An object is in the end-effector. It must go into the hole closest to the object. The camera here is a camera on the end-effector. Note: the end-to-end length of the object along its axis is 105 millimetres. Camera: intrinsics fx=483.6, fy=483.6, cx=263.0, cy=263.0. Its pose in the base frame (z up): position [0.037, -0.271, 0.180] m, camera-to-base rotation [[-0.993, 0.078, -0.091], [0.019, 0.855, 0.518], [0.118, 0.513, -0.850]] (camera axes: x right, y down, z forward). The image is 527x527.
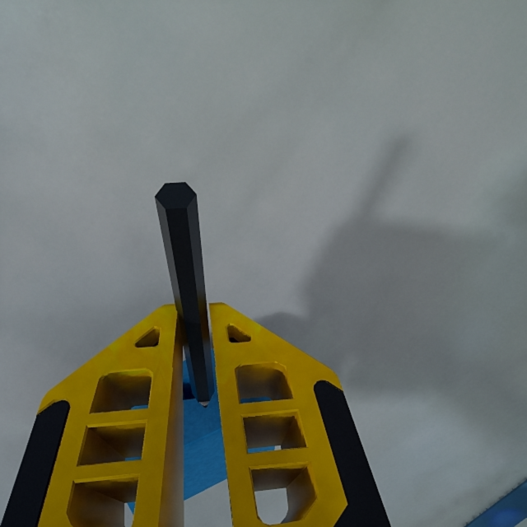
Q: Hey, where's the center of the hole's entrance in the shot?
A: (188, 388)
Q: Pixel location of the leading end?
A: (205, 406)
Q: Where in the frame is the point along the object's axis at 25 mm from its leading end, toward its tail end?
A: (201, 377)
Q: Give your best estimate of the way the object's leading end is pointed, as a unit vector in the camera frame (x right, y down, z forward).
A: [-0.05, 0.60, 0.80]
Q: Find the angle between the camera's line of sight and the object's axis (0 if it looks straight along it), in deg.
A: 20
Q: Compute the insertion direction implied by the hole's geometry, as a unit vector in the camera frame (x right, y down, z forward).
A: [-0.03, 0.70, 0.72]
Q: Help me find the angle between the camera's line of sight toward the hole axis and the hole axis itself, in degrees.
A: 30
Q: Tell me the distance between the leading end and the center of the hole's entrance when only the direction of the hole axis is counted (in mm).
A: 5
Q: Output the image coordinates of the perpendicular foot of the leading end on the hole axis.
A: (186, 381)
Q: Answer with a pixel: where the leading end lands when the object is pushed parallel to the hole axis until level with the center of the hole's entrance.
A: (206, 413)
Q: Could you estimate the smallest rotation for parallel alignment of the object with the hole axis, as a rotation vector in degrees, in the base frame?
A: [8, 0, 0]
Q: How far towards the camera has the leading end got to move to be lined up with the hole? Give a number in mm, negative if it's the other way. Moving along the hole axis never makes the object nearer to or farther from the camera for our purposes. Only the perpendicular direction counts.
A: -11
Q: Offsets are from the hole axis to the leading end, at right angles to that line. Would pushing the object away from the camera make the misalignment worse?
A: No
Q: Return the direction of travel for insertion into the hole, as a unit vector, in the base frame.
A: [0.02, 0.97, -0.26]
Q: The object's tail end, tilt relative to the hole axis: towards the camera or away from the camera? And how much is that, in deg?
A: 8° towards
